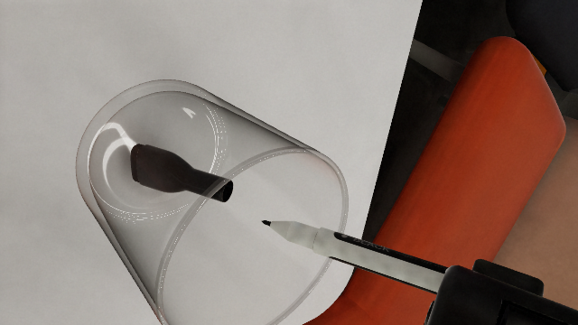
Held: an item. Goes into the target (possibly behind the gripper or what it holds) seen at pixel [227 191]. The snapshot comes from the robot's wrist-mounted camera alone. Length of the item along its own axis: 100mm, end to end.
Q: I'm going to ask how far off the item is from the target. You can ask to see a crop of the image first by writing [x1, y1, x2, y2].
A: [150, 140, 310, 300]
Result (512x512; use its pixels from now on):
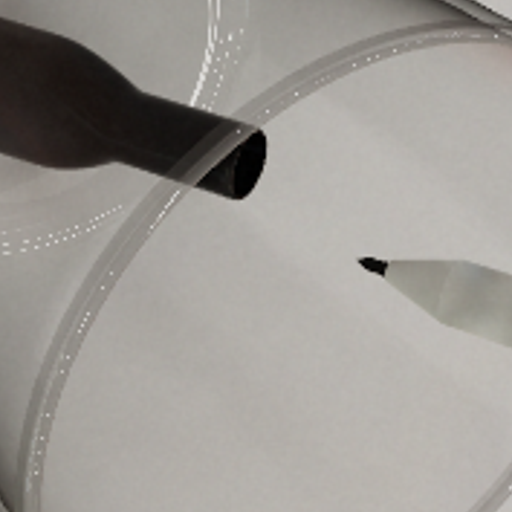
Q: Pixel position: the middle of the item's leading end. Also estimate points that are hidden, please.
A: [355, 259]
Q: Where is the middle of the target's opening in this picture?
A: [249, 164]
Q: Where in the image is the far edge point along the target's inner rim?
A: [261, 169]
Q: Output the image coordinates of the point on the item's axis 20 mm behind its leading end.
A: [495, 305]
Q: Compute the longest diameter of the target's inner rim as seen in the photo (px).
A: 66 px
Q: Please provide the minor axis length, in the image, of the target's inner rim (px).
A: 26 px
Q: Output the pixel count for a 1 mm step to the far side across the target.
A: 3.0
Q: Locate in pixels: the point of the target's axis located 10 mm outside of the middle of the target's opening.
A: [316, 185]
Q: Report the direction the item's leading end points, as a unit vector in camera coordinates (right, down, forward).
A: [-0.90, -0.24, 0.35]
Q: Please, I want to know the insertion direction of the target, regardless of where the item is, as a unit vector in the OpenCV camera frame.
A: [-0.92, -0.25, 0.29]
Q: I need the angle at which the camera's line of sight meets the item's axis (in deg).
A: 68°
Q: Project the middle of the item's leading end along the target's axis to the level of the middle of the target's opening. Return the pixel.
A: [238, 221]
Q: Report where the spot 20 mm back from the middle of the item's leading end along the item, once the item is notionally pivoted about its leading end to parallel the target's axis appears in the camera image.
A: [498, 305]
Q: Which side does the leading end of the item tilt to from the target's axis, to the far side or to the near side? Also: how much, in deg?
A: far side, 4°
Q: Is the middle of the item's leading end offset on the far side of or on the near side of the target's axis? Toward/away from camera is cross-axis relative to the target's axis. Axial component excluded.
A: far side
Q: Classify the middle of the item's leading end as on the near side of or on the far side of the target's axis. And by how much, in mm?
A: far side, 2.3 mm
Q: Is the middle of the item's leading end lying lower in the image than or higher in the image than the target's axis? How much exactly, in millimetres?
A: lower, 7.6 mm
